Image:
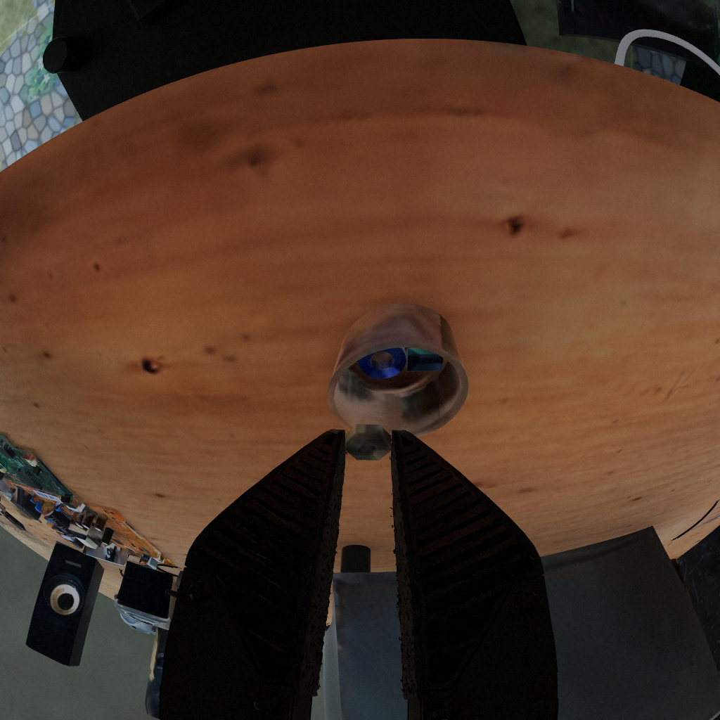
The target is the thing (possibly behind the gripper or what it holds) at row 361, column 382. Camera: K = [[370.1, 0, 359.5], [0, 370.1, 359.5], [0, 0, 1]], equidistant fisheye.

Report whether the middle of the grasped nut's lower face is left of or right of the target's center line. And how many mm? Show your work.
Leading end at (368, 435), target at (382, 361)
Gap along the axis ≈ 26.7 mm
Pushed straight on, it lands at (368, 373)
Its miss has a component of 14.1 px left
Scale that way ≈ 2.99 px/mm
Offset = 14.1 / 2.99 = 4.7 mm
=> left, 4.7 mm
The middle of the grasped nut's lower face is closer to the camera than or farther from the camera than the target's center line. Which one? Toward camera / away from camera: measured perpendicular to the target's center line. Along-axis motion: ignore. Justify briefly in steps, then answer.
Leading end at (368, 435), target at (382, 361)
Gap along the axis ≈ 26.7 mm
Pushed straight on, it lands at (368, 373)
Its miss has a component of 11.8 px farther from the camera
Scale that way ≈ 2.25 px/mm
Offset = 11.8 / 2.25 = 5.2 mm
=> farther
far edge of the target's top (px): (382, 379)
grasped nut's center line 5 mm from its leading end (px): (367, 450)
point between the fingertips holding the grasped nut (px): (368, 437)
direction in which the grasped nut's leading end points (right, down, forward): [0.04, -0.71, 0.71]
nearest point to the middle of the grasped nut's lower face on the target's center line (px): (384, 423)
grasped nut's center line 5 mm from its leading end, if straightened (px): (368, 449)
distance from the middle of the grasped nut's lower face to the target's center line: 7.1 mm
